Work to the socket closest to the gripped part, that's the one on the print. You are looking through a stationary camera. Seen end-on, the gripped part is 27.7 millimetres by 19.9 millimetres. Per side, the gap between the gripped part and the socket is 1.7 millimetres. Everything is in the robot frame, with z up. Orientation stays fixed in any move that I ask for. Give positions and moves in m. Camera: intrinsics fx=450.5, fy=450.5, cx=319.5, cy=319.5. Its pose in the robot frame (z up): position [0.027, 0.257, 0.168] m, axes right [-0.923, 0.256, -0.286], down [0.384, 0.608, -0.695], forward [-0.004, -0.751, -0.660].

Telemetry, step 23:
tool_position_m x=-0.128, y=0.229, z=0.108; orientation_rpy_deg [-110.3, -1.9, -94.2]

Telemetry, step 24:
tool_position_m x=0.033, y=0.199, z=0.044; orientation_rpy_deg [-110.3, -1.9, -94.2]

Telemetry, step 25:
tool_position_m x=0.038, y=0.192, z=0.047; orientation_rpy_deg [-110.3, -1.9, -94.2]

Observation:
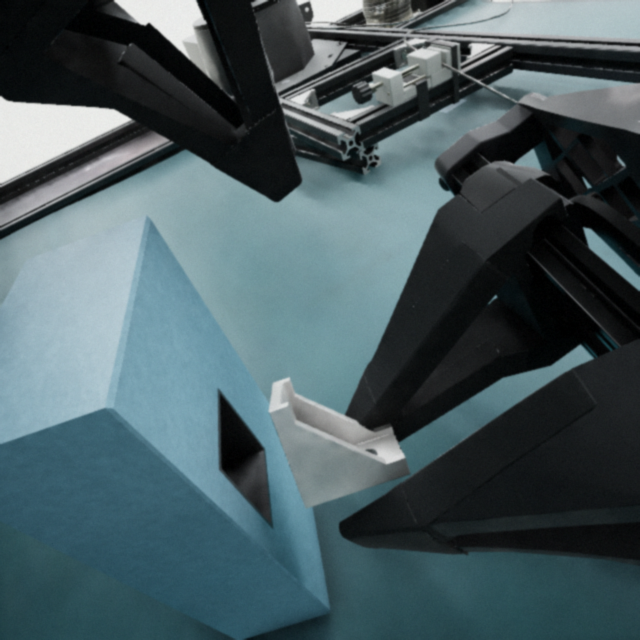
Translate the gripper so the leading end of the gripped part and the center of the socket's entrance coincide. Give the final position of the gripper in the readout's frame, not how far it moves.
x=0.050, y=0.191, z=0.047
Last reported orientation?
[-110.3, -1.9, -94.2]
